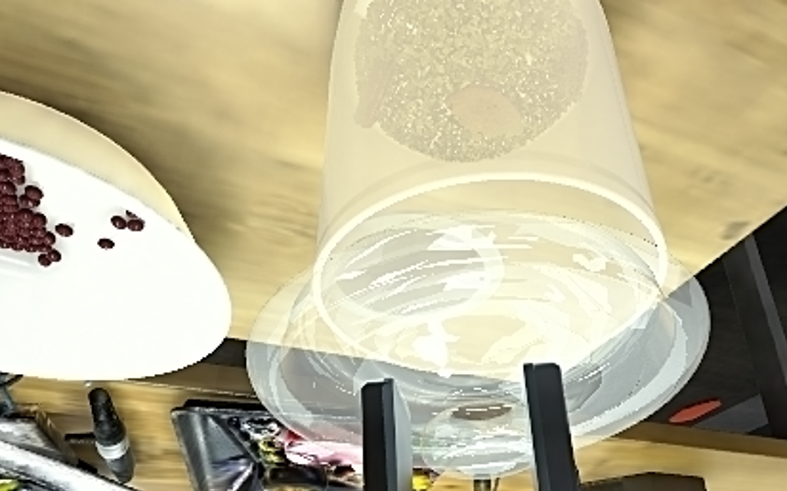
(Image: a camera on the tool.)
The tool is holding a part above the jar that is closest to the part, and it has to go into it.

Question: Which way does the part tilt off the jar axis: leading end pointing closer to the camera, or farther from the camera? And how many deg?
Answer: Farther, 3.6°
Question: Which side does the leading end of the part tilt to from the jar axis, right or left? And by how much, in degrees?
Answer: Left, 1.5°
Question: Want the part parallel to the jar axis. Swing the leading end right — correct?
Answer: Yes
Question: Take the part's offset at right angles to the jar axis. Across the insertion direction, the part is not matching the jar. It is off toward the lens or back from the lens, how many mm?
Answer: Toward the lens, 17.7 mm.
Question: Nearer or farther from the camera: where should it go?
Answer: farther
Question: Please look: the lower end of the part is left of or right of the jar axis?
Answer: Left
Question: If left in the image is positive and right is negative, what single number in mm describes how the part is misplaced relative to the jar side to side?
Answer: +4.1 mm
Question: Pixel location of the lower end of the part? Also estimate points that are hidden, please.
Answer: [473, 332]
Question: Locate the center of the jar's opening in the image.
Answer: [488, 299]
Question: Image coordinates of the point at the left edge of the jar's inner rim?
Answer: [325, 312]
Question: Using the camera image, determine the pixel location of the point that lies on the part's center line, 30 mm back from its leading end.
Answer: [485, 461]
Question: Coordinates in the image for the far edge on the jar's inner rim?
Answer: [492, 371]
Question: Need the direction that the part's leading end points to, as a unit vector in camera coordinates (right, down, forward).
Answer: [-0.06, -0.87, 0.48]
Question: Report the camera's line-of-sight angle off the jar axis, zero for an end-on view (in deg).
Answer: 57.6°
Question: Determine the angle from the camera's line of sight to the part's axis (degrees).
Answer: 56.9°
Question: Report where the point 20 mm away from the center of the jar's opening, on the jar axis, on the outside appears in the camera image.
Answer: [493, 369]
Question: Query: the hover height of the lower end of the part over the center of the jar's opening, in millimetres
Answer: 19.4 mm
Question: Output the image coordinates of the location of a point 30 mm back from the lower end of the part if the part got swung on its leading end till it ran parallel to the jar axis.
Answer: [482, 465]
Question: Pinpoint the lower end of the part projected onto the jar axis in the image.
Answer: [493, 366]
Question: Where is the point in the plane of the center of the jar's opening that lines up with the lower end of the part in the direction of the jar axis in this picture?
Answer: [468, 259]
